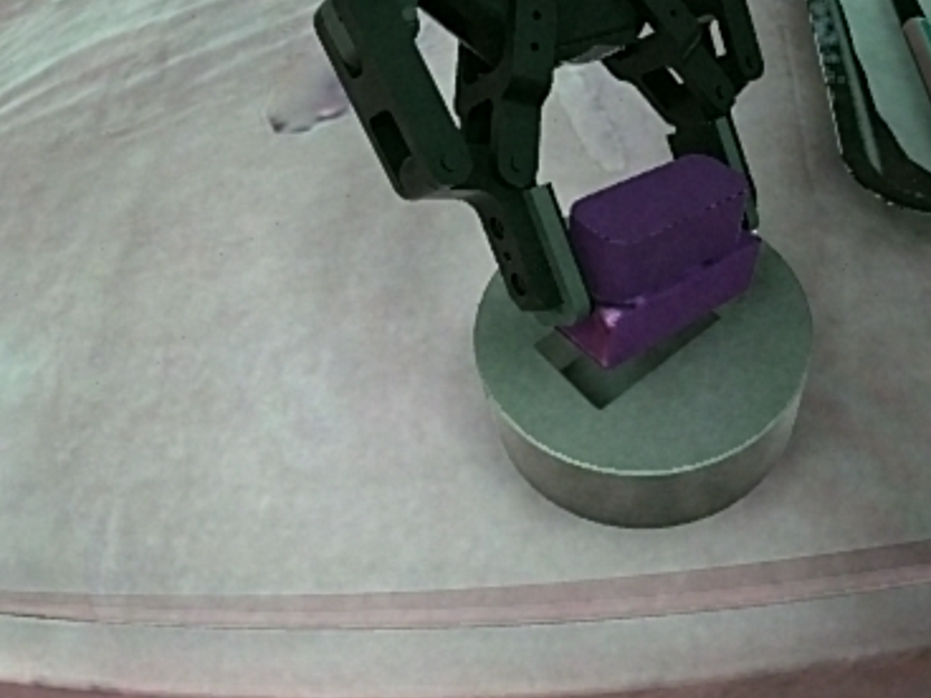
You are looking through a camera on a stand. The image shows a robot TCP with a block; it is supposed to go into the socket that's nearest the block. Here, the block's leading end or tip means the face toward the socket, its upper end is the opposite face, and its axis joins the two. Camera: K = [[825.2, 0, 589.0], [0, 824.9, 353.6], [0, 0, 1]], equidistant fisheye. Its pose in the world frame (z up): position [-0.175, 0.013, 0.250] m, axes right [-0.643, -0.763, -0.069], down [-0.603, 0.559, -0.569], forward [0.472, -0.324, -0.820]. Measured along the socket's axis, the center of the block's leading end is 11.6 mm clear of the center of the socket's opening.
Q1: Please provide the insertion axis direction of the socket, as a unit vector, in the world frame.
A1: [0.00, 0.00, -1.00]
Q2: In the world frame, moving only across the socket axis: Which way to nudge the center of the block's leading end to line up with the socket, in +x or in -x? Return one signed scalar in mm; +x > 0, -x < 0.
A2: 2.0
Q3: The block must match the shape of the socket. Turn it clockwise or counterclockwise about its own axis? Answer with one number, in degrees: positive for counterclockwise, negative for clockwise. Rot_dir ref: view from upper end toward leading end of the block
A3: -1
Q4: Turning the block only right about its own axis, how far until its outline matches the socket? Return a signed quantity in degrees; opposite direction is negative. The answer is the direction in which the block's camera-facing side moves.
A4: -1
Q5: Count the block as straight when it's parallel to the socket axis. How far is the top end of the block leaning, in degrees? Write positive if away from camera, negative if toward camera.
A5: +12°
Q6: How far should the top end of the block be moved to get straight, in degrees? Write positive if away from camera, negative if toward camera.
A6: -12°
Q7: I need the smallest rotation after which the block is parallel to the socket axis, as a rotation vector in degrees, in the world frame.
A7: [-13, -4, 0]
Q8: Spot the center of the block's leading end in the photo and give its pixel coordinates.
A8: (649, 299)
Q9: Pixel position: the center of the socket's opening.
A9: (643, 320)
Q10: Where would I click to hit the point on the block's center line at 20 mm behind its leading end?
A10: (656, 246)
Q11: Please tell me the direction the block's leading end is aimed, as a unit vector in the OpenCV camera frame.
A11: [-0.07, 0.72, 0.69]
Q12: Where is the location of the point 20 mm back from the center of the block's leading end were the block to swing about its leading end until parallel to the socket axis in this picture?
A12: (648, 255)
